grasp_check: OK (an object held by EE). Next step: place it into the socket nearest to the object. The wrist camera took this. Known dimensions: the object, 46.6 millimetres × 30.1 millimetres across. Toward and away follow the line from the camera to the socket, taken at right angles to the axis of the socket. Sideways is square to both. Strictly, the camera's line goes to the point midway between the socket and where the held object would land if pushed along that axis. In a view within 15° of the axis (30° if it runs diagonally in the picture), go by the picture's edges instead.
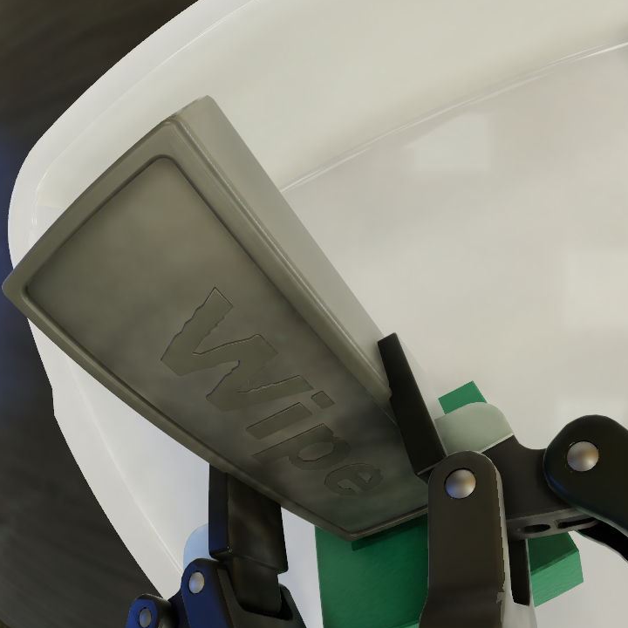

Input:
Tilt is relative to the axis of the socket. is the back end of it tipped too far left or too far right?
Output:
left
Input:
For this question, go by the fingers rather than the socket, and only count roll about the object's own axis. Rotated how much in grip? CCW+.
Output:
-2°
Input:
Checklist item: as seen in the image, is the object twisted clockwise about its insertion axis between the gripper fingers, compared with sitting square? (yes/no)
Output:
Yes
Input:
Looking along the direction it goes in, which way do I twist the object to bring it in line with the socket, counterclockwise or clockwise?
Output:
Twist it 4° counterclockwise.
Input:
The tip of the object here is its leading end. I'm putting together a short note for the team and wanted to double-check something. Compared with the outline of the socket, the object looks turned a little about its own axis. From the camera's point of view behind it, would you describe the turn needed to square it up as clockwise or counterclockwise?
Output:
Counterclockwise
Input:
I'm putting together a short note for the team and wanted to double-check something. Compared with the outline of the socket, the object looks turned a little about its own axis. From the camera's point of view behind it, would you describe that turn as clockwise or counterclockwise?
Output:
Clockwise
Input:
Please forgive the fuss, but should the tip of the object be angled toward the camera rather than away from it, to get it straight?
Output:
Yes
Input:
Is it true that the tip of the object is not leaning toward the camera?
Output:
Yes
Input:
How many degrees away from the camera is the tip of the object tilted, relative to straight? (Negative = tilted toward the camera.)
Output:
10°
